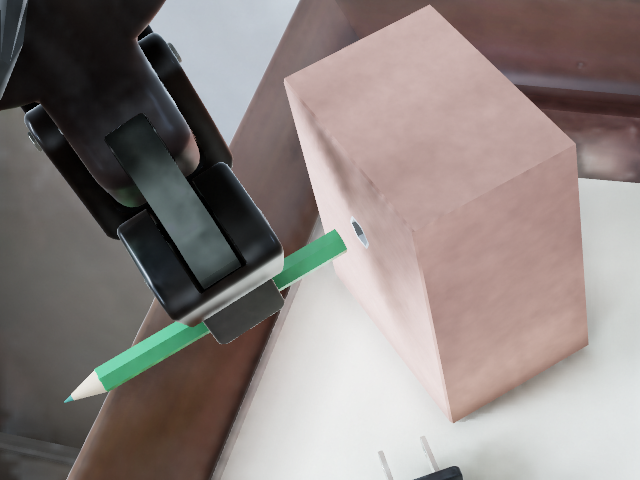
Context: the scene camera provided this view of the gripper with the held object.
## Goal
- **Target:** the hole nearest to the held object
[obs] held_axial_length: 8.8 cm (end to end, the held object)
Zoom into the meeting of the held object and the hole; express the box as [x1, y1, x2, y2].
[260, 180, 400, 320]
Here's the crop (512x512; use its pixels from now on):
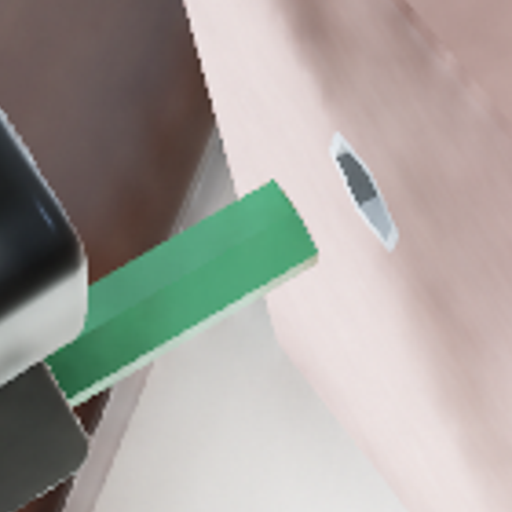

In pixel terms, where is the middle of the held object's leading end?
(298, 219)

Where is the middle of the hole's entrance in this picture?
(363, 191)

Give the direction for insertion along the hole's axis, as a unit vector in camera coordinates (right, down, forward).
[0.86, -0.46, 0.20]

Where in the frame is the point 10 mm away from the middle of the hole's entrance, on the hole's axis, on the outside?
(251, 252)

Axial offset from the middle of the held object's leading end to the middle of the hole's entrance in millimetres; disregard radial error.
6 mm

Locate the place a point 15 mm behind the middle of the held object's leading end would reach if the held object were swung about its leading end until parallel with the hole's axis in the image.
(128, 311)

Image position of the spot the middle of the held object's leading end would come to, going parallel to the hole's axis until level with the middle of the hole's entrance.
(365, 183)

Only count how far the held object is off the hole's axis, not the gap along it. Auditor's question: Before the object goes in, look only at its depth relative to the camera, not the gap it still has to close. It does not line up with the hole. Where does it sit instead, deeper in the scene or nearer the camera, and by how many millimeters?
Nearer the camera, 2 mm

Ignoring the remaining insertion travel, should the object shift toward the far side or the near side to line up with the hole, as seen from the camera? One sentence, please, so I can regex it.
It should shift toward the far side.

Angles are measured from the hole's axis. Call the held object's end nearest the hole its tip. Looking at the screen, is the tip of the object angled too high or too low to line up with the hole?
Too high

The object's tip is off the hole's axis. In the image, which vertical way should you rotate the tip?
Down

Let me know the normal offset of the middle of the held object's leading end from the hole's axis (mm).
2
